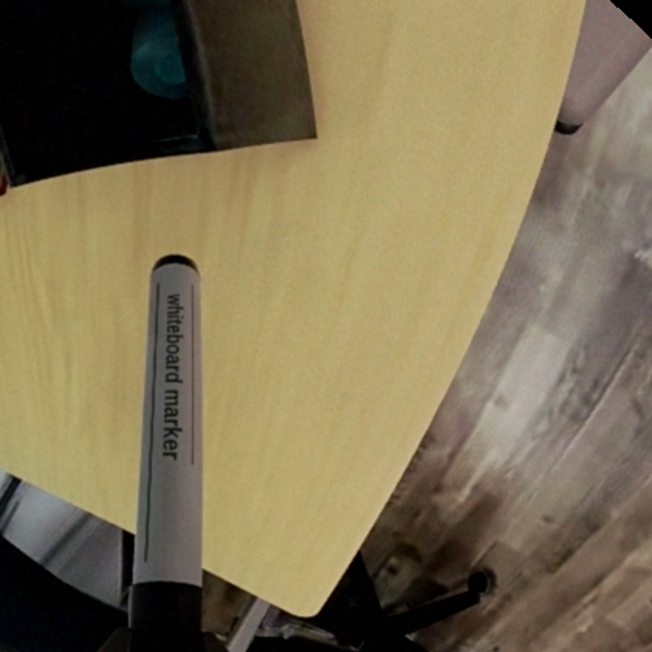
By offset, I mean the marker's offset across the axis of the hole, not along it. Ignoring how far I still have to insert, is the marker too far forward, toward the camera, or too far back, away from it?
It's too far forward.
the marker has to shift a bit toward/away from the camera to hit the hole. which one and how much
away, 4 mm
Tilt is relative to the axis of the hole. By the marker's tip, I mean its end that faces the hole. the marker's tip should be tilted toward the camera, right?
yes
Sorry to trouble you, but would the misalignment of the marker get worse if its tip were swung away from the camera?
Yes
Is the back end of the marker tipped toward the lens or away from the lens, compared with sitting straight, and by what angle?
Toward the lens, 14°
